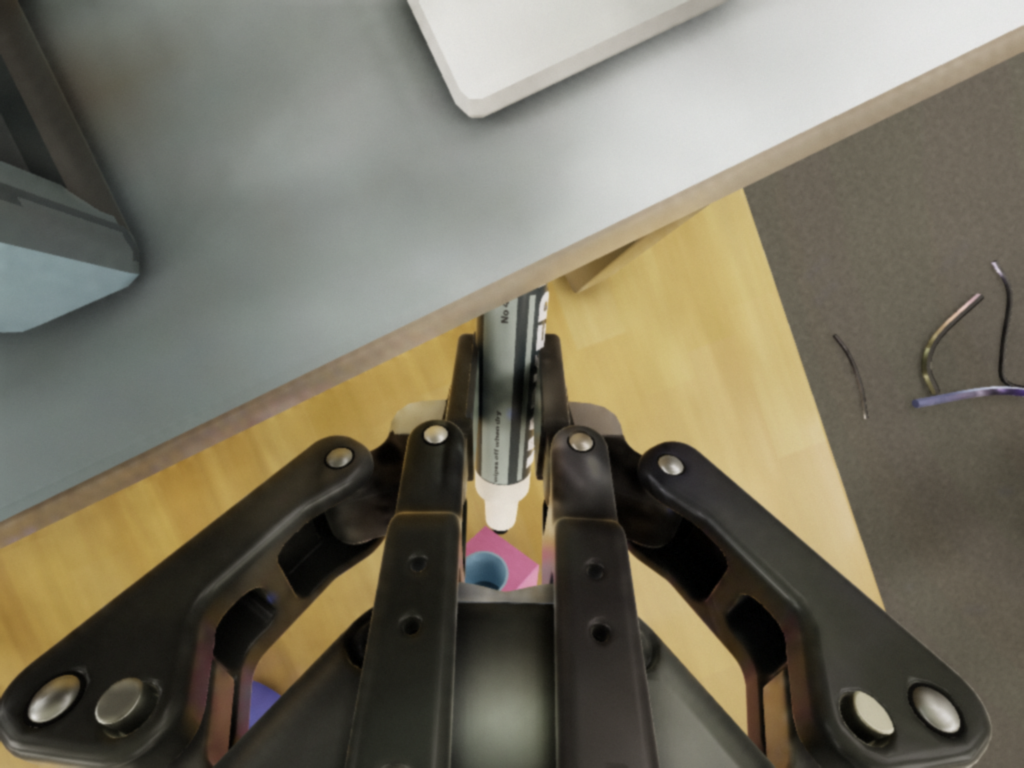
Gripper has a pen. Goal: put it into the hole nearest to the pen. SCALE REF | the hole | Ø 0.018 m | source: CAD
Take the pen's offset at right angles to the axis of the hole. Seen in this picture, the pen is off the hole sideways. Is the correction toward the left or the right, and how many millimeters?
Toward the left, 6 mm

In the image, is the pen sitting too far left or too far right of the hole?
Right

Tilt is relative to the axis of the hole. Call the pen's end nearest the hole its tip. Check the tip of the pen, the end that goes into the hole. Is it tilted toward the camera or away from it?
Toward the camera

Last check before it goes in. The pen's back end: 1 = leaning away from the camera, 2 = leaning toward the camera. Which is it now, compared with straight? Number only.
1

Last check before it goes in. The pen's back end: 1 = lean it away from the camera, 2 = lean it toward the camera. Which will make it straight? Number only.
2
